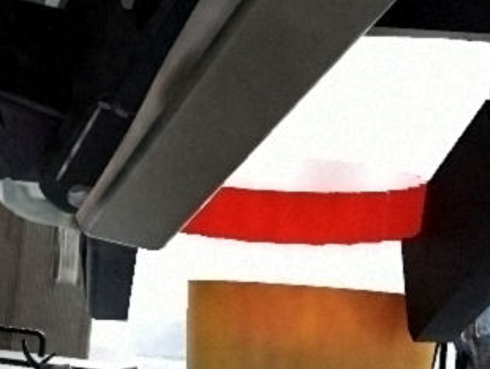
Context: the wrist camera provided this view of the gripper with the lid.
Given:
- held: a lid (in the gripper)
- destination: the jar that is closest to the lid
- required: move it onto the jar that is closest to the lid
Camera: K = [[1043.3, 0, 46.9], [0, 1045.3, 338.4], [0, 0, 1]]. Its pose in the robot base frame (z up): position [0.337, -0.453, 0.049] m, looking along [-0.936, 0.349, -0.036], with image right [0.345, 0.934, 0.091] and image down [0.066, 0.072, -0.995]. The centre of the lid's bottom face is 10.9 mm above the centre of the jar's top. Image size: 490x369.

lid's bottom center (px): (265, 216)
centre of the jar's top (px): (311, 289)
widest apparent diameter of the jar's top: 258 px
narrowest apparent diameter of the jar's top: 8 px
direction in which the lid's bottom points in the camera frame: [-0.03, 0.96, 0.28]
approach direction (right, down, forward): [-0.09, 1.00, 0.04]
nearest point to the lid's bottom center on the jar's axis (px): (317, 229)
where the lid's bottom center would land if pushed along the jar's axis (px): (258, 281)

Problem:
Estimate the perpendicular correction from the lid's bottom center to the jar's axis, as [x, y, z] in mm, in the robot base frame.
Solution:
[-9.8, 17.2, 0.0]

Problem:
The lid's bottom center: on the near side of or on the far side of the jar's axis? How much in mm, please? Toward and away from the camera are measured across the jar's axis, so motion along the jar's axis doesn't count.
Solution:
Hard to tell from this view: probably between 26 mm to the near side and 3 mm to the far side. I'd look again from closer, or from another side.

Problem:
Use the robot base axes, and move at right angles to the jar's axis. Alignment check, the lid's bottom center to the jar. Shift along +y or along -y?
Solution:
+y

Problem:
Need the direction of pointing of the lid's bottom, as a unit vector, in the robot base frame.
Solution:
[-0.21, 0.14, -0.97]

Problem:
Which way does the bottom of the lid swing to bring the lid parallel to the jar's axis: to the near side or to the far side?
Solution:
near side

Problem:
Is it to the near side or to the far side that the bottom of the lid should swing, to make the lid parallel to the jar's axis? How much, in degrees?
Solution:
near side, 15 degrees
